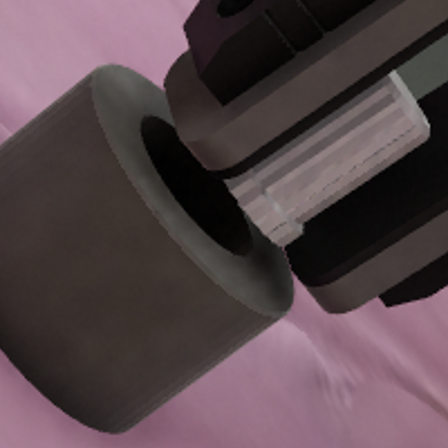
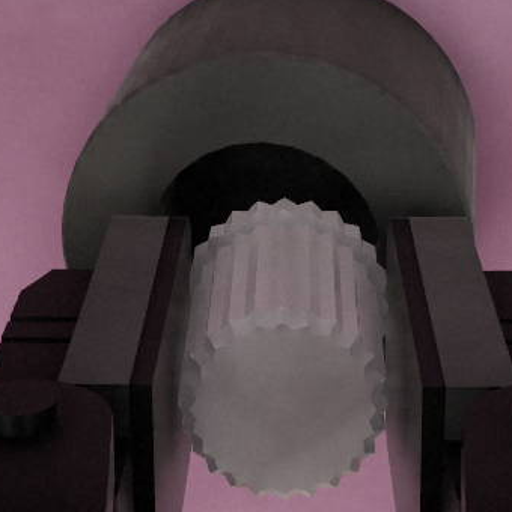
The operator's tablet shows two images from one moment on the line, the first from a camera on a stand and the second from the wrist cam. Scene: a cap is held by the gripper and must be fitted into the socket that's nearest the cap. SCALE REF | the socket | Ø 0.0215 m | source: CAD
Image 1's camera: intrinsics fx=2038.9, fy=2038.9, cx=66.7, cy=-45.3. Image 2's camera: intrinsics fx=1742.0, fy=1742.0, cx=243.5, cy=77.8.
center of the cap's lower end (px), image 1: [240, 184]
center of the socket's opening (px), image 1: [197, 185]
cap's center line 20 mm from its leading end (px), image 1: [373, 93]
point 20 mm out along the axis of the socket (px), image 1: [321, 89]
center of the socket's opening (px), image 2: [264, 251]
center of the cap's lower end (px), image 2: [285, 295]
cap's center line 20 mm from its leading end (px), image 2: [283, 391]
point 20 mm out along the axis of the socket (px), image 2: [234, 354]
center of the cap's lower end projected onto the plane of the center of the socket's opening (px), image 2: [290, 272]
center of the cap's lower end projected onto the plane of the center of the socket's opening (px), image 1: [211, 206]
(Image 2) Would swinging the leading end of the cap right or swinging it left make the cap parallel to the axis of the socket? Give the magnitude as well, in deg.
right, 5°
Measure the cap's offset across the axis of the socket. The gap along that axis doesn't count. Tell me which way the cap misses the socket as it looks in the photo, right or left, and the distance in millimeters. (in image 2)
Right, 2.9 millimeters
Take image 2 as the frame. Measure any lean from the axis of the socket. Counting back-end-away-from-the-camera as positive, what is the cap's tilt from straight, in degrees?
-5 degrees
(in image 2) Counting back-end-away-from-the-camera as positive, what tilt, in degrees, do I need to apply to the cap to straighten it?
5 degrees
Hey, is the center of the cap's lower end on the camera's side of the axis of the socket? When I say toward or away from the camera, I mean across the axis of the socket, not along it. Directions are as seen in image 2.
no
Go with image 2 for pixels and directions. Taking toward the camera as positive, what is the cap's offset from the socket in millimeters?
-1.4 mm
